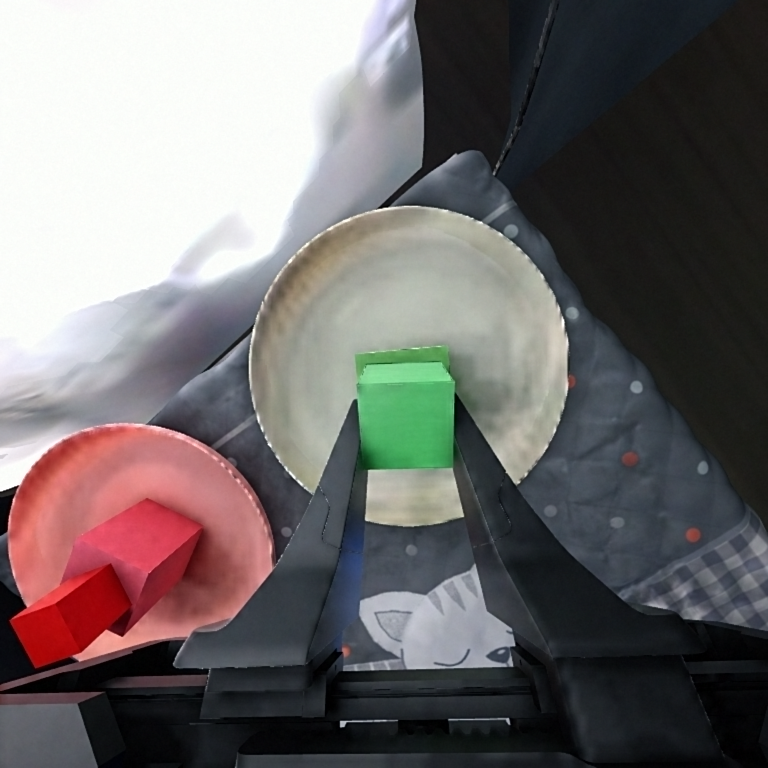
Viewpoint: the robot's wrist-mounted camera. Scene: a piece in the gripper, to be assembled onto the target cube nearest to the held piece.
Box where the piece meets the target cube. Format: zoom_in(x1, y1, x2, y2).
zoom_in(280, 290, 480, 490)
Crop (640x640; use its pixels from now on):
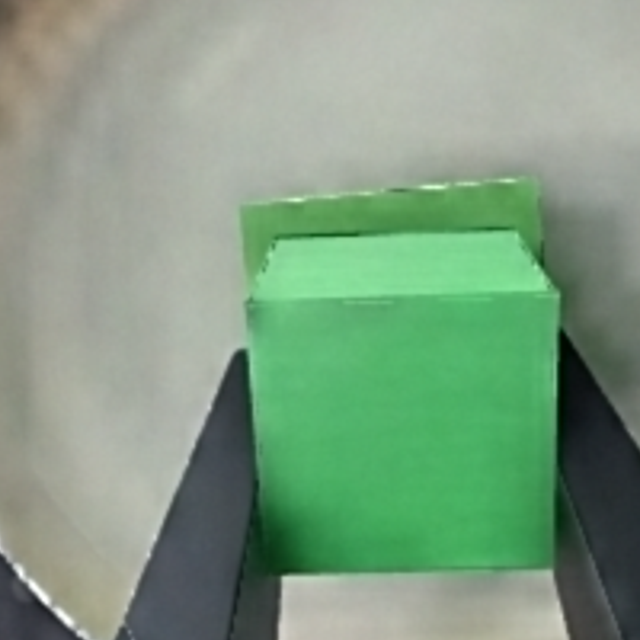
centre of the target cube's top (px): [399, 339]
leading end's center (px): [397, 343]
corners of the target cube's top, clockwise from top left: [238, 204], [539, 177], [559, 473], [266, 493]
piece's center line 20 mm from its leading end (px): [402, 399]
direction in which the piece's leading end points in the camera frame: [0.03, -0.27, 0.96]
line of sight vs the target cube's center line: 9 degrees
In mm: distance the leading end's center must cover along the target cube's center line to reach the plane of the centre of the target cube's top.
Can't tell exactly when looking along the axis: about 20 to 38 mm. A side view would help.
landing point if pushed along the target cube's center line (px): [396, 314]
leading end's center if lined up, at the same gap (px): [400, 375]
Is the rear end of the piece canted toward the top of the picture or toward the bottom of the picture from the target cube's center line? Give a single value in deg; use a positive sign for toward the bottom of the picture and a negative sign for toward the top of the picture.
10
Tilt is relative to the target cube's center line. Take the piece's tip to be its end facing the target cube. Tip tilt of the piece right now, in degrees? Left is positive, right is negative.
+2°
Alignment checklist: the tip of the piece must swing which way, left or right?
right
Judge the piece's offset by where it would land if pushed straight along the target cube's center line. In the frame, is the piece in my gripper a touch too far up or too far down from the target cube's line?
up
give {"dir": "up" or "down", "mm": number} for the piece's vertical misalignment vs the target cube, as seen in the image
{"dir": "up", "mm": 4.3}
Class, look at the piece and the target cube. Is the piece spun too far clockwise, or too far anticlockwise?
clockwise
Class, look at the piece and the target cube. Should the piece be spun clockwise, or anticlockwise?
anticlockwise
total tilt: 10 degrees
